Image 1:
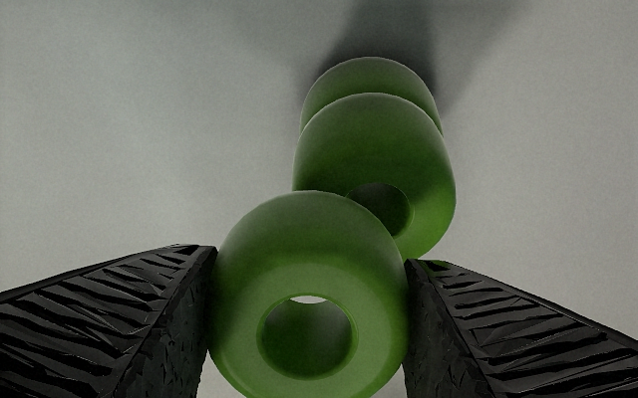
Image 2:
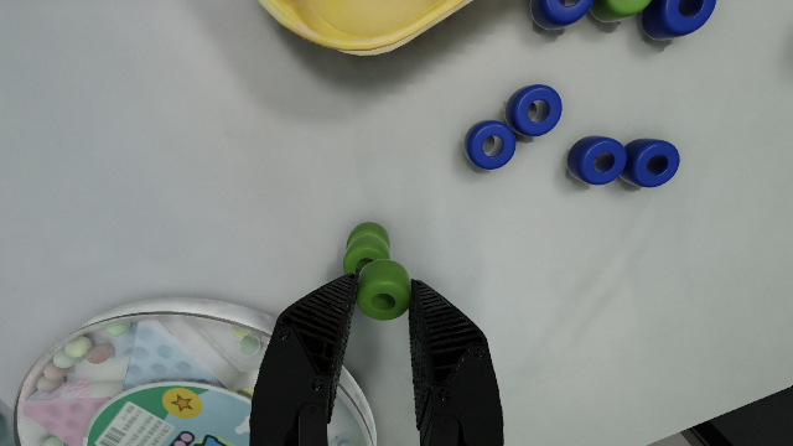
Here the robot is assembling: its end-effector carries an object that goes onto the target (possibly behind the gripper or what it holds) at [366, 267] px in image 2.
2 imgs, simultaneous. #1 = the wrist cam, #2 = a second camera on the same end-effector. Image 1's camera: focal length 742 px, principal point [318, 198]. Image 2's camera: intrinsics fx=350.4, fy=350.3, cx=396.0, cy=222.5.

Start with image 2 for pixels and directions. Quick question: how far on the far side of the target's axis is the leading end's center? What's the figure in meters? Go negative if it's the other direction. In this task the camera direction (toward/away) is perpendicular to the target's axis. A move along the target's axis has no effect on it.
-0.002

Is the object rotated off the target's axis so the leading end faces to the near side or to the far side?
Near side

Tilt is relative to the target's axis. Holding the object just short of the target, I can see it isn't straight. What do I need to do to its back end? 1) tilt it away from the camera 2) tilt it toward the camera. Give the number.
2
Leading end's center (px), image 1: [309, 268]
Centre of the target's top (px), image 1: [375, 213]
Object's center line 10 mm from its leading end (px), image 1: [308, 301]
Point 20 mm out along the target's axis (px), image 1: [384, 296]
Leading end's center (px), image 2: [384, 277]
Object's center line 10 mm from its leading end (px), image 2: [383, 290]
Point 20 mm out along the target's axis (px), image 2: [363, 285]
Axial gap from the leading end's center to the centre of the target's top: 0.012 m
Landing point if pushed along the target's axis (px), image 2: [385, 267]
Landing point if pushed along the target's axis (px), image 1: [309, 220]

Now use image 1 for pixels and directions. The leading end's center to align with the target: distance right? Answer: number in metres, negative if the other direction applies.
0.011

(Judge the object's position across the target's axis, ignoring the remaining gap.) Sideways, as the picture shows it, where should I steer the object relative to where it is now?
Further right
